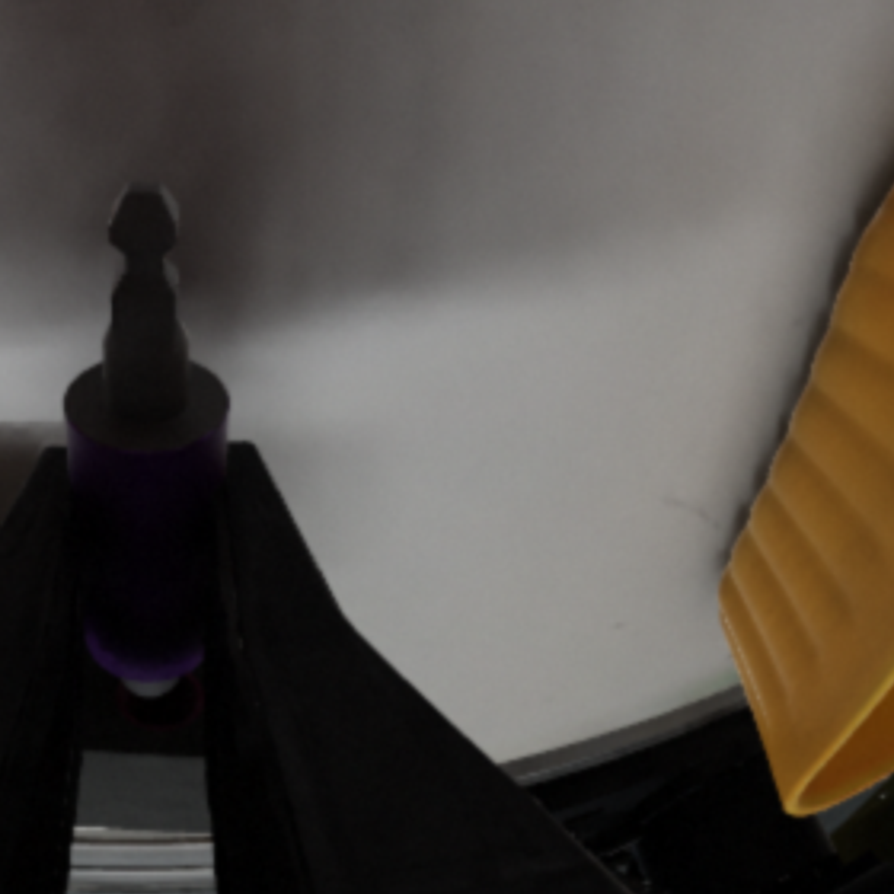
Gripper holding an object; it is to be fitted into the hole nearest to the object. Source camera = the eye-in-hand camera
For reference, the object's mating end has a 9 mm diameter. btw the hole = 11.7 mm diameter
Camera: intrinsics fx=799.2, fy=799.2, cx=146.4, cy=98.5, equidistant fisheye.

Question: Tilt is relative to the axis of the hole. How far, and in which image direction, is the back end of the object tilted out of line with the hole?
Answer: 3° to the left

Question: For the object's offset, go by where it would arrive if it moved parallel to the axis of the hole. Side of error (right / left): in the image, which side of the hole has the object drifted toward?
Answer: Left

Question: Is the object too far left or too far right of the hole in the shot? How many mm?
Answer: Left, 1.8 mm

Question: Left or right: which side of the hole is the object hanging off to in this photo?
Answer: left
